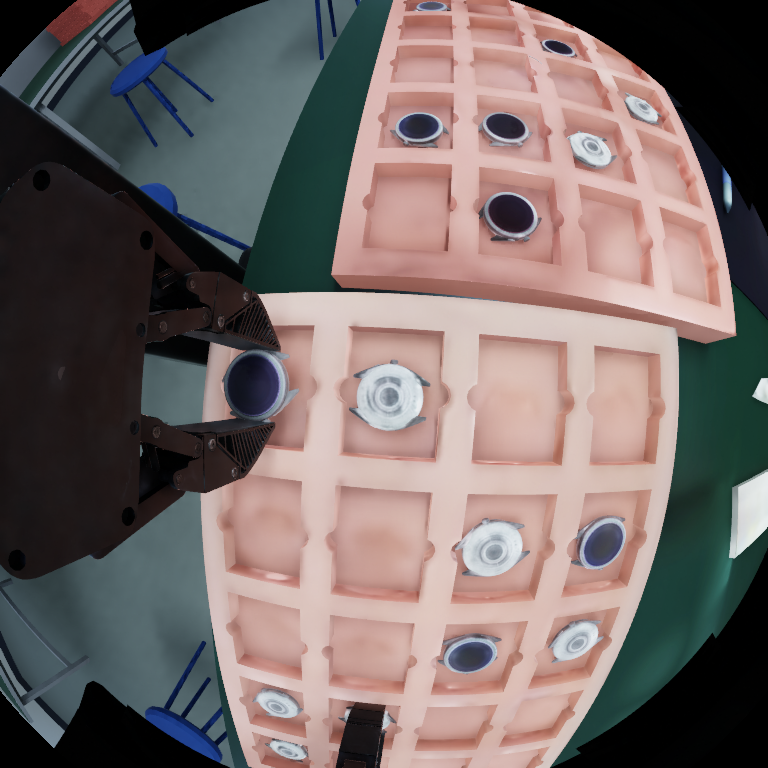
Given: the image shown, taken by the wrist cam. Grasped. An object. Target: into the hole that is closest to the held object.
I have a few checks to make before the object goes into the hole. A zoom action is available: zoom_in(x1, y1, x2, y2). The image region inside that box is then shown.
zoom_in(150, 280, 380, 510)
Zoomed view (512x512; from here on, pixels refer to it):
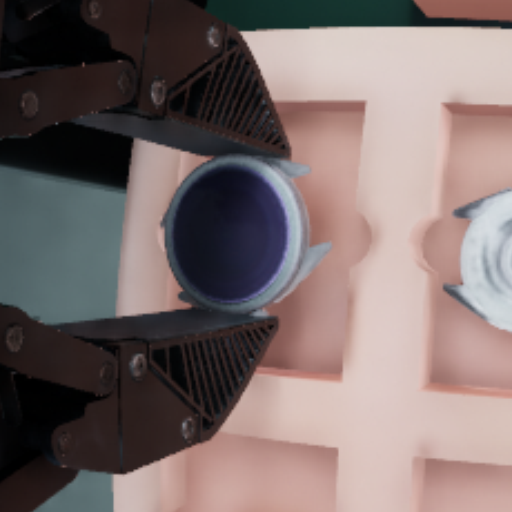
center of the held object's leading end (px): [245, 235]
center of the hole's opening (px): [257, 237]
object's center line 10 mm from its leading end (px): [228, 233]
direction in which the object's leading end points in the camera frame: [0.10, 0.04, 0.99]
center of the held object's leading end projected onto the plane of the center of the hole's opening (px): [267, 237]
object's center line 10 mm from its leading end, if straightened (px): [228, 233]
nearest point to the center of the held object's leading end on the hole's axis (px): [235, 234]
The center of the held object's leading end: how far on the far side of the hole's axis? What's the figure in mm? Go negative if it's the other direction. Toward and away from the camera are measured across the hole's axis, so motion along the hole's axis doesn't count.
-3.1
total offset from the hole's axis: 3.1 mm
